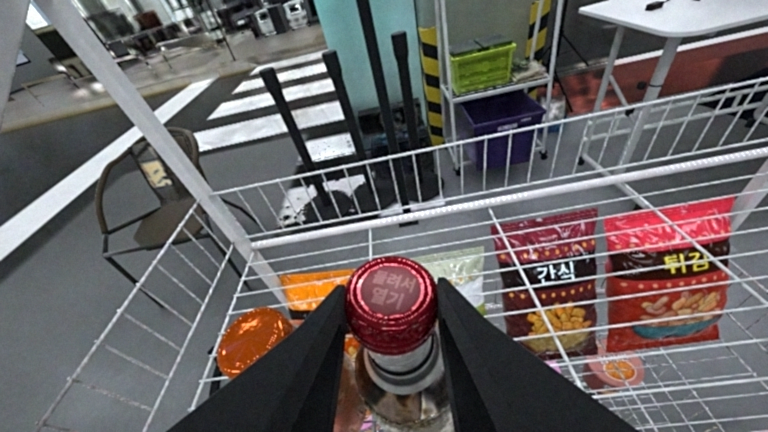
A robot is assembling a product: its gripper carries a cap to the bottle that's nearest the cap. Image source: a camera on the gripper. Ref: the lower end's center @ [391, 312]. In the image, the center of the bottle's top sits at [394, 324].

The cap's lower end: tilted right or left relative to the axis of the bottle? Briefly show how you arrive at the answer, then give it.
Lower end at [391, 312]
10 mm back along its center line: [391, 297]
If it were straight, that would be at [387, 299]
The difference has a component of 4.1 px right
At about 2.51 px/mm, that's 4.1 / 2.51 = 1.6 mm
Its top leans asin(1.6 / 10) = 9° that way, so its lower end points left
So: left

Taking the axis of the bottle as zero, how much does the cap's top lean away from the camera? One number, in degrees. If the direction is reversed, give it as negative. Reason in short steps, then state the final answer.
Lower end at [391, 312]
10 mm back along its center line: [391, 297]
If it were straight, that would be at [387, 299]
The difference has a component of 0.5 px farther from the camera
At about 2.18 px/mm, that's 0.5 / 2.18 = 0.2 mm
Its top leans asin(0.2 / 10) = 1° that way, so its lower end points closer to the camera
So: +1

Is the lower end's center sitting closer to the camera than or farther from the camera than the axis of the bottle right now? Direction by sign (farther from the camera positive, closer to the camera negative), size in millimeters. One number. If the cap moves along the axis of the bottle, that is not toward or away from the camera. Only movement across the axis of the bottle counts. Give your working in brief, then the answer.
Lower end at [391, 312], bottle at [394, 324]
Gap along the axis ≈ 21.5 mm
Pushed straight on, it lands at [400, 334]
Its miss has a component of 11.2 px closer to the camera
Scale that way ≈ 1.99 px/mm
Offset = 11.2 / 1.99 = 5.6 mm
So: -5.6

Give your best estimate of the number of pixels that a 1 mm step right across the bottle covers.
2.1

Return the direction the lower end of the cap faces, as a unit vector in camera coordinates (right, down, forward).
[0.05, 0.78, 0.62]

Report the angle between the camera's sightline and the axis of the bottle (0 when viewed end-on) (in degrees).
28 degrees
